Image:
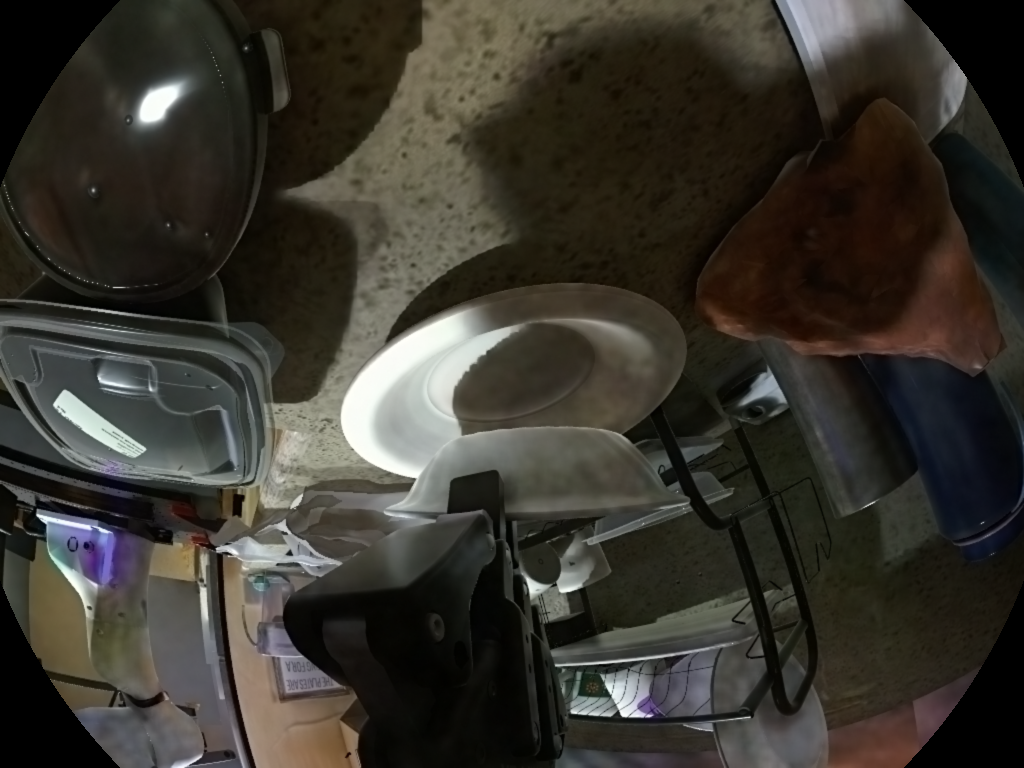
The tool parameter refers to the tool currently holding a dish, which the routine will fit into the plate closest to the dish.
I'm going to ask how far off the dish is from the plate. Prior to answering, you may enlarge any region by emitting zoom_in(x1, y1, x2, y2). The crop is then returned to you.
zoom_in(250, 60, 840, 650)
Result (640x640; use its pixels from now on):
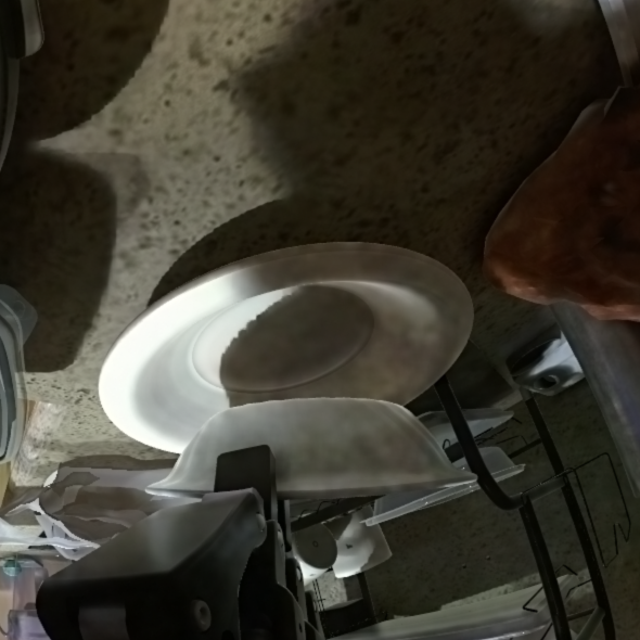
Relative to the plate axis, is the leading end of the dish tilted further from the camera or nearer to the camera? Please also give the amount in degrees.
12° nearer
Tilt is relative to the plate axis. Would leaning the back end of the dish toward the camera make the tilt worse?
No
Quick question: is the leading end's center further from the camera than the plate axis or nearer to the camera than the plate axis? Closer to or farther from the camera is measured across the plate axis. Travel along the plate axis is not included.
nearer
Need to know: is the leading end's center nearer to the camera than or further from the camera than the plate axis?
nearer
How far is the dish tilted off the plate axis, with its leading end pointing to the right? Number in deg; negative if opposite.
13
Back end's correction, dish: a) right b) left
a
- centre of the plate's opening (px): x=297, y=394
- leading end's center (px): x=309, y=414
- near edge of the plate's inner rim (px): x=267, y=289
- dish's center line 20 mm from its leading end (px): x=310, y=449
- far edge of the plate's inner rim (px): x=311, y=442
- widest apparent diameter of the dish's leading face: 187 px
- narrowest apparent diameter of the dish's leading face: 32 px
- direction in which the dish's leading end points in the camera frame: [-0.02, -0.95, 0.31]
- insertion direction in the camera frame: [-0.22, -0.83, 0.51]
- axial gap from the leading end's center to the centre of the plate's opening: 16.1 mm
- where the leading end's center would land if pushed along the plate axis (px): x=302, y=390
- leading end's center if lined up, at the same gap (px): x=303, y=418
